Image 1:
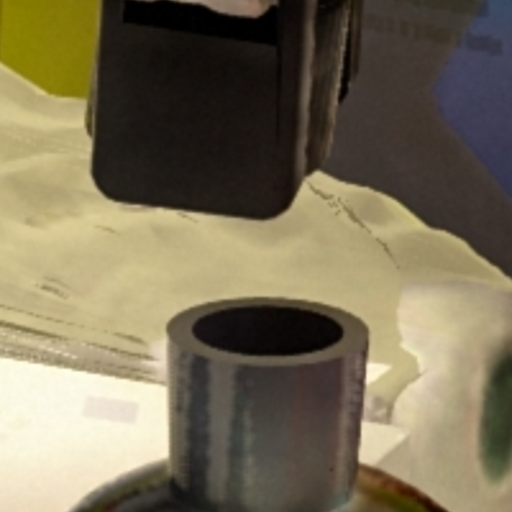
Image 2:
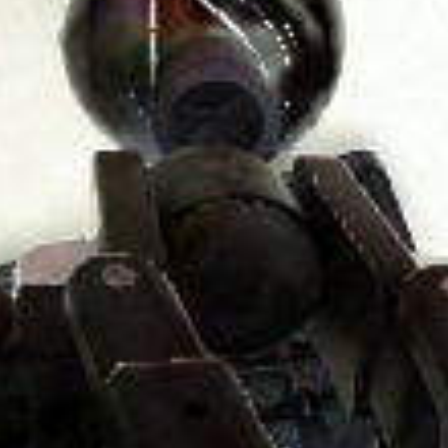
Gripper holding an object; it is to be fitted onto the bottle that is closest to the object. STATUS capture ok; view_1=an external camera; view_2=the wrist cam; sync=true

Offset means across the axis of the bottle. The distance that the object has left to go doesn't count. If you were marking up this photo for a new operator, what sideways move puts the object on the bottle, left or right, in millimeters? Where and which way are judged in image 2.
Right, 3.8 mm

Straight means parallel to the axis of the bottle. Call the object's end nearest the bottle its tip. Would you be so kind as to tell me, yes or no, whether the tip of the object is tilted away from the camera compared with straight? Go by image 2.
Yes

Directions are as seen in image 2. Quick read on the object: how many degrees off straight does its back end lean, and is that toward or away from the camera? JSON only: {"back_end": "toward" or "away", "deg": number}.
{"back_end": "toward", "deg": 5}

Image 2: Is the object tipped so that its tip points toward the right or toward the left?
Its tip points toward the left.

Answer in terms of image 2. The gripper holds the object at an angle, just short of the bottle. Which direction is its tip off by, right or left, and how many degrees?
Left, 7 degrees

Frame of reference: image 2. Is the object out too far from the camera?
Yes
